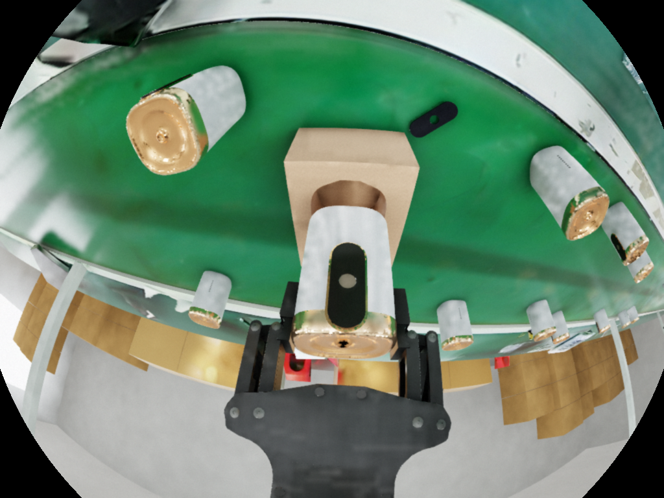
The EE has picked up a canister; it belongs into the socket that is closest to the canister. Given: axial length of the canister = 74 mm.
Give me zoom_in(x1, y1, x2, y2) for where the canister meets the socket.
zoom_in(160, 60, 460, 360)
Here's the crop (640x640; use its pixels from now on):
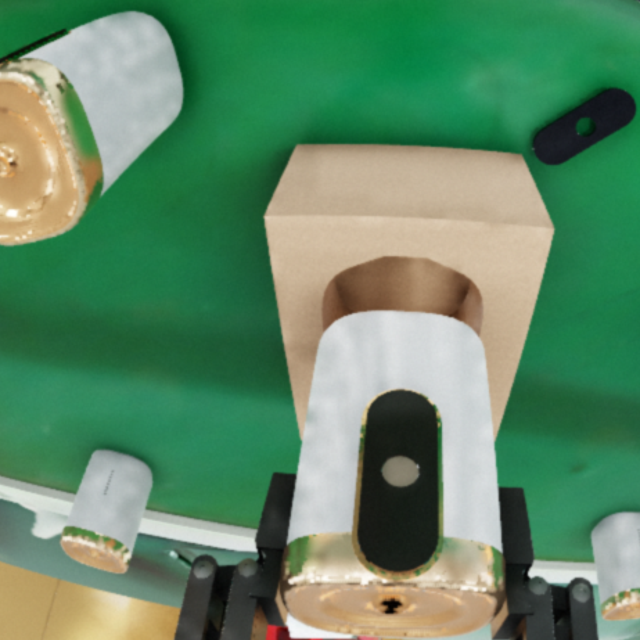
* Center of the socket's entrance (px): (401, 327)
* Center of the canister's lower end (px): (400, 368)
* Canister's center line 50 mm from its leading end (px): (394, 521)
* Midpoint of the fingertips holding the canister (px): (395, 514)
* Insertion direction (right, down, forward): [0.06, -0.77, 0.64]
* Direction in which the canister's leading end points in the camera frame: [0.06, -0.79, 0.61]
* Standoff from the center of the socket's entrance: 18.0 mm
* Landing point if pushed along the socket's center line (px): (401, 328)
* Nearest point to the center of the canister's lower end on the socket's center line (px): (400, 368)
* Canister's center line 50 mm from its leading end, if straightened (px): (395, 518)

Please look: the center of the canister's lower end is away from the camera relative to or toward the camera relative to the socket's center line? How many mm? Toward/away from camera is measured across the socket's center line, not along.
Away, 0.2 mm

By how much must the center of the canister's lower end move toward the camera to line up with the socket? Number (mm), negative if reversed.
0.2

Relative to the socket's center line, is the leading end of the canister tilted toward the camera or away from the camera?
Toward

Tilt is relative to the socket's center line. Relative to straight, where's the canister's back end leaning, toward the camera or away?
It's leaning away from the camera.

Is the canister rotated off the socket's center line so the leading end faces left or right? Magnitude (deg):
0°
